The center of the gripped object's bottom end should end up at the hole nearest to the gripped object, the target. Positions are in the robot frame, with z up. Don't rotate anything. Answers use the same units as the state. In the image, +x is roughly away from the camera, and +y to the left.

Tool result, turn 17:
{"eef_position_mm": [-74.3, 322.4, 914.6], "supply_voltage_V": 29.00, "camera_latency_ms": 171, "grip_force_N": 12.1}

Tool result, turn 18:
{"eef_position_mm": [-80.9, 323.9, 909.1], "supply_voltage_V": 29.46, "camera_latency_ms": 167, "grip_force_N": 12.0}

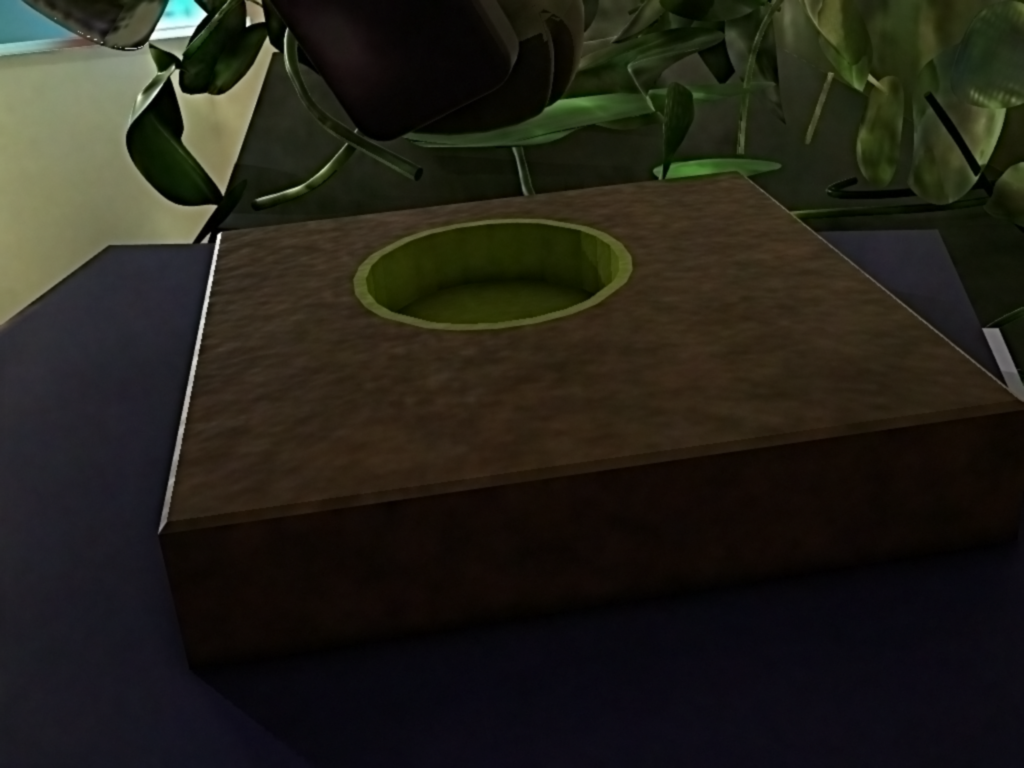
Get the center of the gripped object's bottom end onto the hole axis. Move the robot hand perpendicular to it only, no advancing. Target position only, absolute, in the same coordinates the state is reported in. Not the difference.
[-84.4, 320.5, 909.1]
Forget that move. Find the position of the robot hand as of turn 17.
[-74.3, 322.4, 914.6]
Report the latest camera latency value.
167 ms
